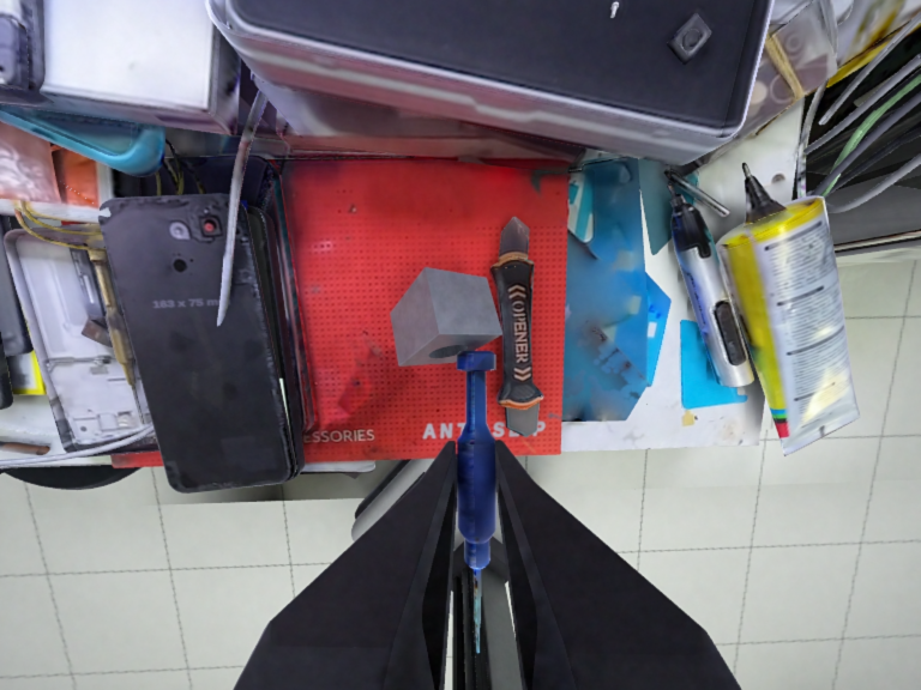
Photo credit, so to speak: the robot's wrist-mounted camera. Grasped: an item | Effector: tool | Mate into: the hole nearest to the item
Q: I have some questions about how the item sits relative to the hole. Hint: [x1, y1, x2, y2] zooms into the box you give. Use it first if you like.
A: [370, 290, 580, 500]
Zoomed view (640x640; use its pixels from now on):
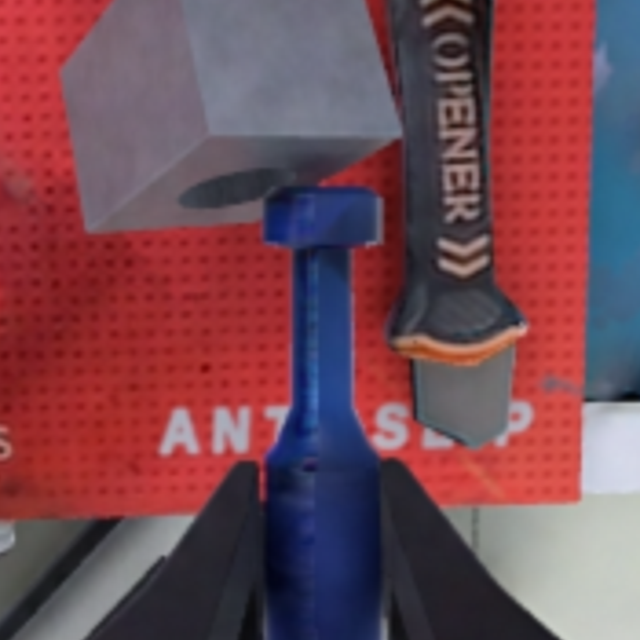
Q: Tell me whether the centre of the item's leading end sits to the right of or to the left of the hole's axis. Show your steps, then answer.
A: Leading end at (321, 188), hole at (236, 189)
Gap along the axis ≈ 3.2 mm
Pushed straight in, it lands at (315, 167)
Its miss has a component of 82.2 px to the right
Scale that way ≈ 7.03 px/mm
Offset = 82.2 / 7.03 = 11.7 mm
Final answer: Right
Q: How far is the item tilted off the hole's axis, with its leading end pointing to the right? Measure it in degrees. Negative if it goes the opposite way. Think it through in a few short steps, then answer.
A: Leading end at (321, 188)
50 mm back along its center line: (323, 560)
If it were straight, that would be at (417, 572)
The difference has a component of 88.0 px to the left
At about 7.78 px/mm, that's 88.0 / 7.78 = 11.3 mm
Its rear end leans asin(11.3 / 50) = 13° that way, so its leading end points to the right
Final answer: 13
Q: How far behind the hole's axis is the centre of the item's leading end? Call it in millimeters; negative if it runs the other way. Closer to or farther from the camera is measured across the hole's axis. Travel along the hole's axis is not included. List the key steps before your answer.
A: Leading end at (321, 188), hole at (236, 189)
Gap along the axis ≈ 3.2 mm
Pushed straight in, it lands at (315, 167)
Its miss has a component of 3.5 px toward the viewer
Scale that way ≈ 1.88 px/mm
Offset = 3.5 / 1.88 = 1.9 mm
Final answer: -1.9
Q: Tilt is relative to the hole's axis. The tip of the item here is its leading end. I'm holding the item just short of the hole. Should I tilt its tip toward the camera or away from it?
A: Away from the camera.
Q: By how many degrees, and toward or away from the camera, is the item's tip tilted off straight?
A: 11 degrees, toward the camera.
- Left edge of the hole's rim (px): (177, 203)
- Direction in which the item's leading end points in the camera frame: [0.00, -1.00, 0.09]
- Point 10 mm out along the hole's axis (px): (251, 257)
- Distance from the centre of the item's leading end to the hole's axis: 11.8 mm
